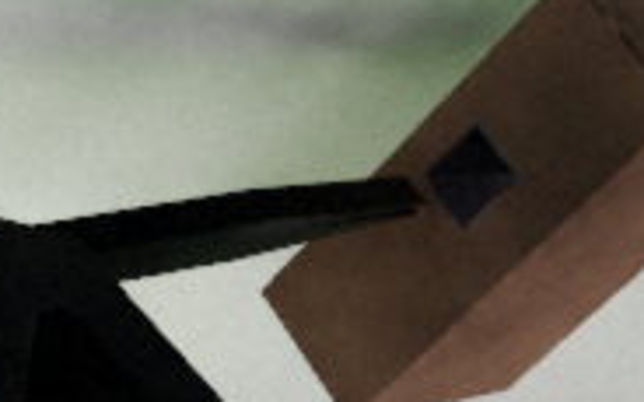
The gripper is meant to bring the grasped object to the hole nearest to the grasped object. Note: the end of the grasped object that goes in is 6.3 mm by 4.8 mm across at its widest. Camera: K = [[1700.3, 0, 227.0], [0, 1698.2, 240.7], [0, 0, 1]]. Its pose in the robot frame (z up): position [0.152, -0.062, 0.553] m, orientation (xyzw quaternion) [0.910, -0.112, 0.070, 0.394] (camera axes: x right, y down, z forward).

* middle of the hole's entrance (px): (469, 176)
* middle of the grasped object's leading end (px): (409, 195)
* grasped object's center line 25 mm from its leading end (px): (301, 214)
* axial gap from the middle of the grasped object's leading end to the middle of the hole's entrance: 2 mm
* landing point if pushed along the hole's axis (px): (416, 195)
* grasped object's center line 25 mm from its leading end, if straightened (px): (298, 201)
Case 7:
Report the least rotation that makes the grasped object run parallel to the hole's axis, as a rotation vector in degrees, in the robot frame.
[-3, -2, -2]
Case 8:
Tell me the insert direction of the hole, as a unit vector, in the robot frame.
[0.66, -0.63, -0.42]
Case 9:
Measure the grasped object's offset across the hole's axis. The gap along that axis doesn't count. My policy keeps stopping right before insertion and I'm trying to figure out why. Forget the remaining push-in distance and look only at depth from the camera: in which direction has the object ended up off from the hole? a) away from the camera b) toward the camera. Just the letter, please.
a
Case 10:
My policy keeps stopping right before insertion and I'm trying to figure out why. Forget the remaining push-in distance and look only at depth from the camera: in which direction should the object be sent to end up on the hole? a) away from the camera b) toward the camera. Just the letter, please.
b
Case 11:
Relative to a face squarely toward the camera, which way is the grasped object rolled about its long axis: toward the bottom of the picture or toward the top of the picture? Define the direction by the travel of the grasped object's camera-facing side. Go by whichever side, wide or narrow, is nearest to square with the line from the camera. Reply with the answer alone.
up
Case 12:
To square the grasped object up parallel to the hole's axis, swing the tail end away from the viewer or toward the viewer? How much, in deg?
away, 1°
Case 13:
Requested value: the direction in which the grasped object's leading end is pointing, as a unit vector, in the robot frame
[0.66, -0.58, -0.47]
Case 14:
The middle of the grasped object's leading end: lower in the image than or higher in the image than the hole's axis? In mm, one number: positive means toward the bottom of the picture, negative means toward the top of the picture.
2
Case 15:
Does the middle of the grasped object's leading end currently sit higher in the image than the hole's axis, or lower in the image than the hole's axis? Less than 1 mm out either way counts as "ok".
lower
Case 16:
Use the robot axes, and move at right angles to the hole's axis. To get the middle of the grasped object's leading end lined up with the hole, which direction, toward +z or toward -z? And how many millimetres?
+z, 3 mm
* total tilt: 4°
